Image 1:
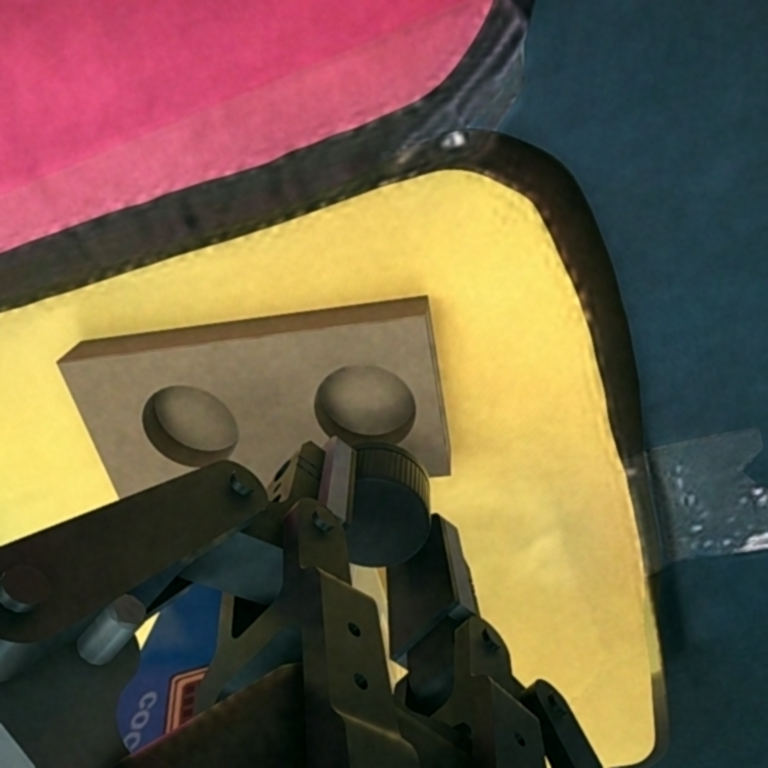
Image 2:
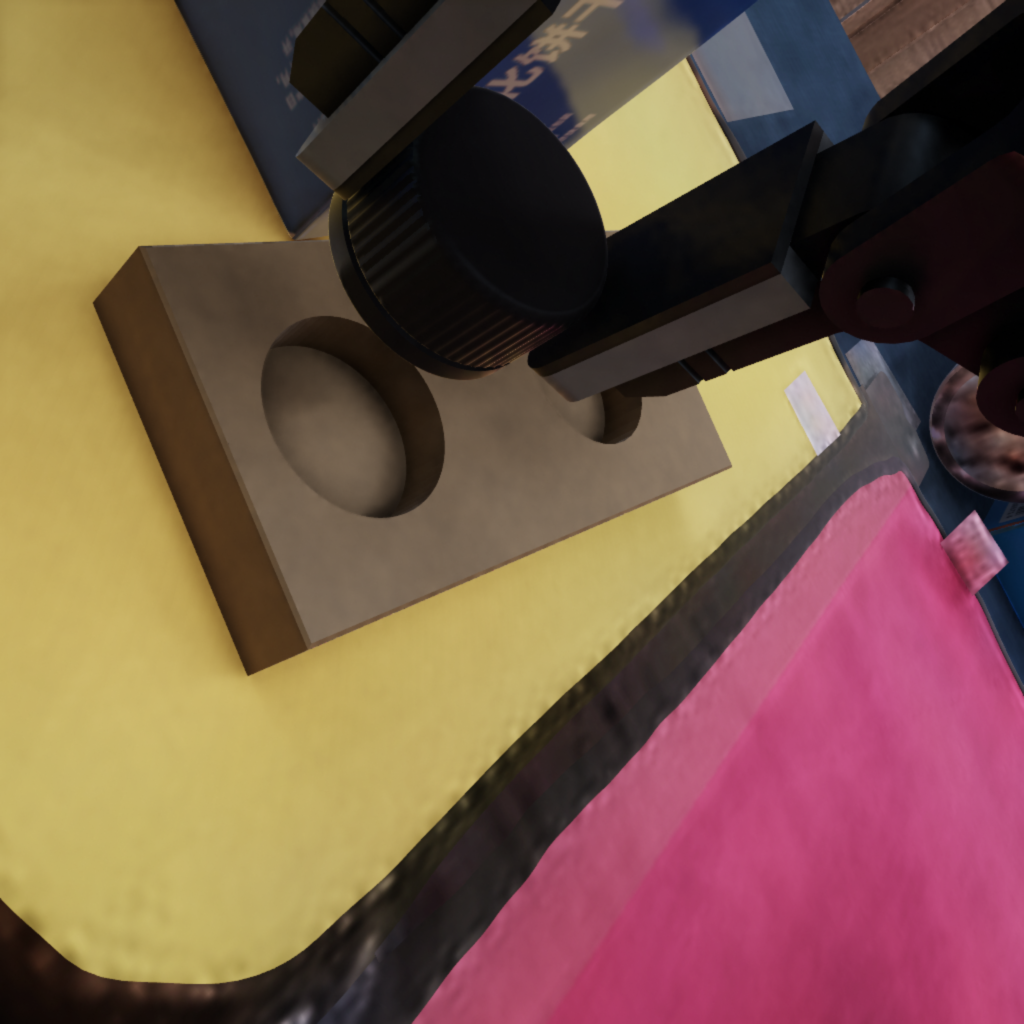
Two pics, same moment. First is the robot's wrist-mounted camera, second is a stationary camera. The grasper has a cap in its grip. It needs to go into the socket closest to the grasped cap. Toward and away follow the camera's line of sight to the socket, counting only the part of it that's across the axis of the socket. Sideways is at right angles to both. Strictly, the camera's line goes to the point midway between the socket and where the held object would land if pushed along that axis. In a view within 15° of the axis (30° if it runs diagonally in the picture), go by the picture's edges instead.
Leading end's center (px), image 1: (376, 486)
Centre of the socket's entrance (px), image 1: (364, 409)
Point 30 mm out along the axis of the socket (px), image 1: (352, 466)
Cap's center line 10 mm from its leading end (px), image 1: (374, 508)
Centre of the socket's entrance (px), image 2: (359, 414)
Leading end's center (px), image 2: (431, 269)
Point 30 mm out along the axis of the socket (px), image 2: (491, 323)
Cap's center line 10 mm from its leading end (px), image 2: (481, 230)
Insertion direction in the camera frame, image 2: [-0.67, 0.33, 0.67]
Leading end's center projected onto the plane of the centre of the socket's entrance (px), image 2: (309, 366)
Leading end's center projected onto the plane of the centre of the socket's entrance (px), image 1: (385, 431)

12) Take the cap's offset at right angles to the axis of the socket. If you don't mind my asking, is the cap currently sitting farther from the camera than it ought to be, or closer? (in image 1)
farther

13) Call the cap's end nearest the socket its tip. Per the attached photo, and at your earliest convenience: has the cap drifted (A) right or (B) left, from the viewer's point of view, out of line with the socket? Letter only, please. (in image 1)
A

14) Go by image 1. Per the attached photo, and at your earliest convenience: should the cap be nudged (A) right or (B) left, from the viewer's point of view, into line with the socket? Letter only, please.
B

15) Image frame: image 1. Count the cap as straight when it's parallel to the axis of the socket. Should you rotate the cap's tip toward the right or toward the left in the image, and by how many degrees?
Toward the right, 2°

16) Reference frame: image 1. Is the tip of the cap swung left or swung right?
It's swung left.

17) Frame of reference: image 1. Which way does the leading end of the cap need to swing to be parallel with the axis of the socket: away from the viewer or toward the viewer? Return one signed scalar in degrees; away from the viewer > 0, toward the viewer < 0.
-3

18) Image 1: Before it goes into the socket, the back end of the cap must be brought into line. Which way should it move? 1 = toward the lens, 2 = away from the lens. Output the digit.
2

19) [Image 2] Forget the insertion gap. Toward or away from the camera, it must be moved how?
Away from the camera

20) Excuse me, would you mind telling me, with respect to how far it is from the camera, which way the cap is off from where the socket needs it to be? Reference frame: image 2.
Too near the camera
